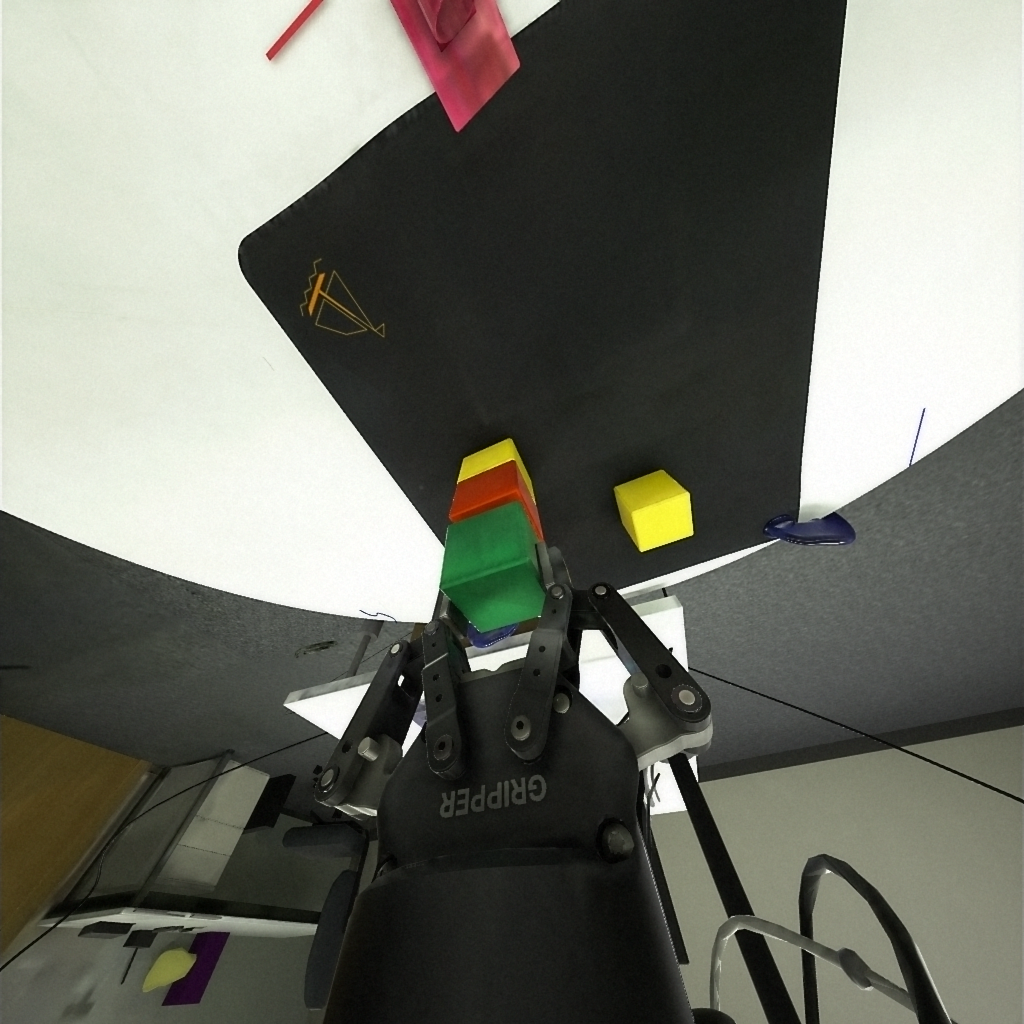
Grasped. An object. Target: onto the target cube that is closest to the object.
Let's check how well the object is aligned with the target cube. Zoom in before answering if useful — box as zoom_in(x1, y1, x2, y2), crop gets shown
zoom_in(410, 450, 600, 640)
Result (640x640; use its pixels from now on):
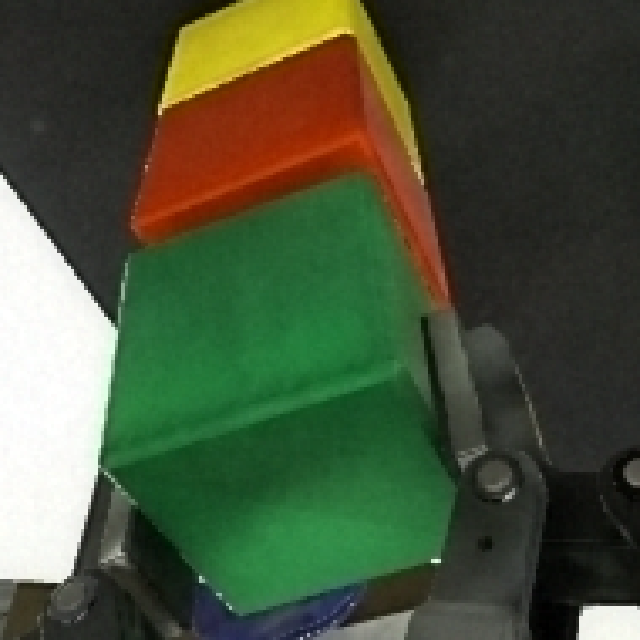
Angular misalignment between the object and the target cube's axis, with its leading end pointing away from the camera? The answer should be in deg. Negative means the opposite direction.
-6
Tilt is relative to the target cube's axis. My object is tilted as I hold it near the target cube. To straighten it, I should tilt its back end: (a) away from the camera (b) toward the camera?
b
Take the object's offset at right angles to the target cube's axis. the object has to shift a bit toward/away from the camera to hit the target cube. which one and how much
toward, 3 mm
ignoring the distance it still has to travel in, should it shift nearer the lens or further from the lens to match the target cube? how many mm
nearer the lens, 3 mm
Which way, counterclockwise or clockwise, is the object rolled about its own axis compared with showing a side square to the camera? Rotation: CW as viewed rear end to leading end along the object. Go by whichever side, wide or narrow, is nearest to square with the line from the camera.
counterclockwise
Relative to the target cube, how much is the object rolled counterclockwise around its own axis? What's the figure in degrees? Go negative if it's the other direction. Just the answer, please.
-1
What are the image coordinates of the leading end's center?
(296, 296)
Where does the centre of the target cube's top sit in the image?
(296, 275)
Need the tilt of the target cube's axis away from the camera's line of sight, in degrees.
36 deg
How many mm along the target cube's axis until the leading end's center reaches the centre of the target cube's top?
3 mm
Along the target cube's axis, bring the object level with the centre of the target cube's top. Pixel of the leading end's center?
(296, 286)
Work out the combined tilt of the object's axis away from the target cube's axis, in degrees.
6 deg
